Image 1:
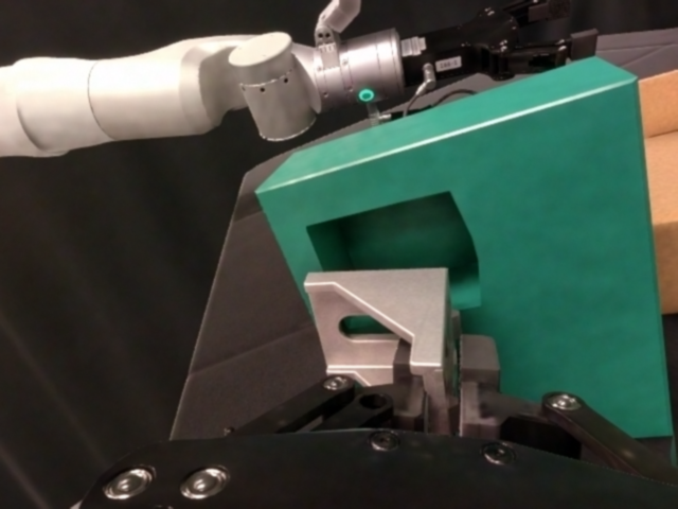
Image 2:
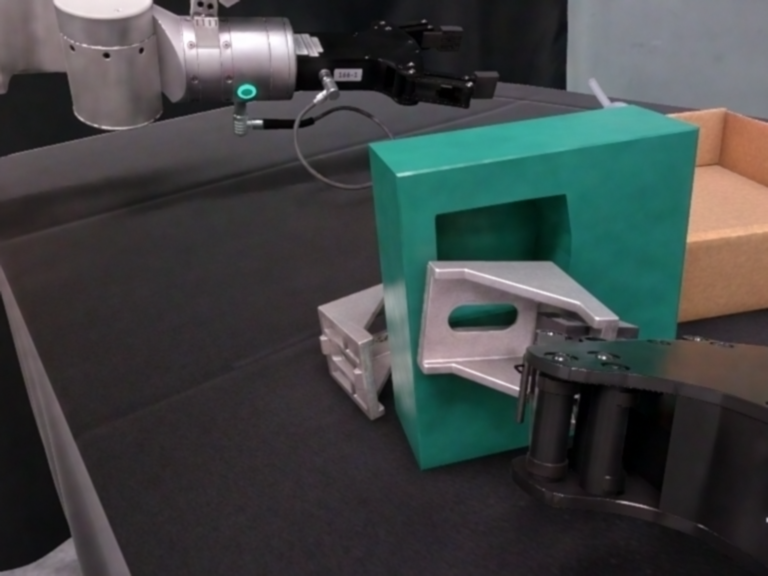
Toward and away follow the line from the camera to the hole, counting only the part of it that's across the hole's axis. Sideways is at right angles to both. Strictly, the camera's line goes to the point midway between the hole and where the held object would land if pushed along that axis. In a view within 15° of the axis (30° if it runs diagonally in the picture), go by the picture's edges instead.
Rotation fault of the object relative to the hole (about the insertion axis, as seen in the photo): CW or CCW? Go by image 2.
CW
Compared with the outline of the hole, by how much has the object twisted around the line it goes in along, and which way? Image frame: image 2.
Clockwise, 9°.
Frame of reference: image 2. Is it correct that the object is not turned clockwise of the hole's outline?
No
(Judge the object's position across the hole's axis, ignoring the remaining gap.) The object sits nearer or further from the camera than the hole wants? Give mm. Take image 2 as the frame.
Further, 7.9 mm.
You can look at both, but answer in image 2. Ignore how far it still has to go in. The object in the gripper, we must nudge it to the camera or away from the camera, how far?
To the camera, 7.9 mm.
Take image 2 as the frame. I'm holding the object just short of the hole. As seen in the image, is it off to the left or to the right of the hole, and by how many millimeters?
To the left, 15.2 mm
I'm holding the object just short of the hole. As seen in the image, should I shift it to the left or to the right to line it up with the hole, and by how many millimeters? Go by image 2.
To the right, 15.2 mm
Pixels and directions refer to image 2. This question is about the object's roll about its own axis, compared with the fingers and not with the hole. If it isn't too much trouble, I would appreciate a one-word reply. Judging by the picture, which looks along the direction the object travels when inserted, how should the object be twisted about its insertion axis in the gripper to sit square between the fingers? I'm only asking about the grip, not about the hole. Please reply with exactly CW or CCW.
CW
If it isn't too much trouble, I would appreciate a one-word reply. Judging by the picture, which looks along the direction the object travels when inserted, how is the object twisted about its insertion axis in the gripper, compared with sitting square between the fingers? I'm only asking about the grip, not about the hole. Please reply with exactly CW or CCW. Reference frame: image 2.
CCW
